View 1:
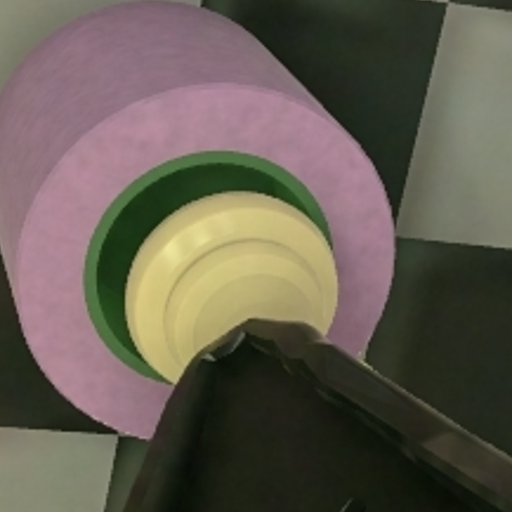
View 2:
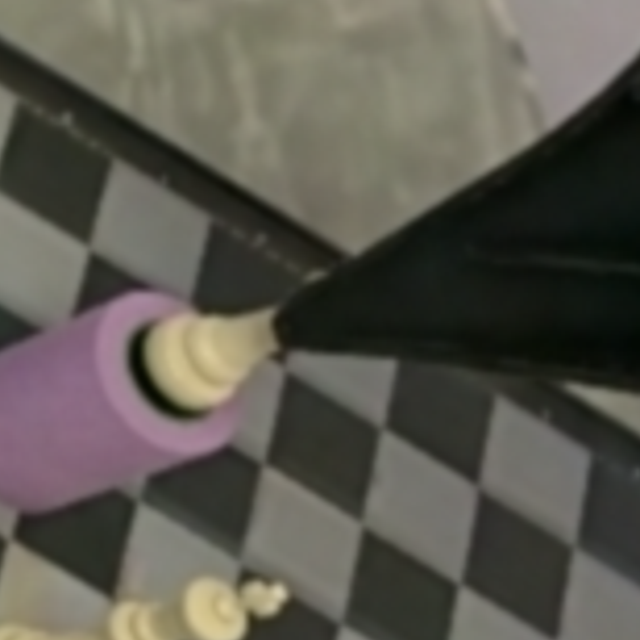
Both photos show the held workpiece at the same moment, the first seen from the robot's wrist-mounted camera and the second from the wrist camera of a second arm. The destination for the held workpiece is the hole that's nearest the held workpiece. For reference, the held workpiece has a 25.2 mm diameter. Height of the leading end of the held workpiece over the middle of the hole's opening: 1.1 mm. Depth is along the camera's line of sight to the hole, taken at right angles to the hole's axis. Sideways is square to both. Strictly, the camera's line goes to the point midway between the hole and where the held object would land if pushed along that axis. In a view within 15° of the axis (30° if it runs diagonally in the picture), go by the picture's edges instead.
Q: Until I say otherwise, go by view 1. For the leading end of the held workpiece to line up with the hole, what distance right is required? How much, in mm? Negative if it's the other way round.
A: -0.9

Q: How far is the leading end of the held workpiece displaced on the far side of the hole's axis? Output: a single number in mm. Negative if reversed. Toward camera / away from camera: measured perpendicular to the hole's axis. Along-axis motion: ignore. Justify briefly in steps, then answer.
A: View 1: leading end at (227, 286), hole at (210, 271)
View 2: leading end at (181, 365), hole at (171, 371)
Let g be the gap along the axis, d the offset away from view 1's camera, and s the offset to the right in view 1
s ≈ 0.9 mm
In view 1 it looks 2.5 mm out along the axis: 0.45 g + 0.9 d = 2.5
In view 2 it looks 2.2 mm out along the axis: 0.85 g + 0.51 d + 0.1 s = 2.2
Solving: g = 1.2 mm, d = 2.2 mm
Answer: 2.2
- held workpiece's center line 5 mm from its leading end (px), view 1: (238, 305)
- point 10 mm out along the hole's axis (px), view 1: (229, 306)
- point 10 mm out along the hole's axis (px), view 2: (214, 354)
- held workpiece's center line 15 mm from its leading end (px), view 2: (248, 338)
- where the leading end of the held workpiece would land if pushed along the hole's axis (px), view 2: (176, 367)
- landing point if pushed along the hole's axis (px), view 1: (225, 283)
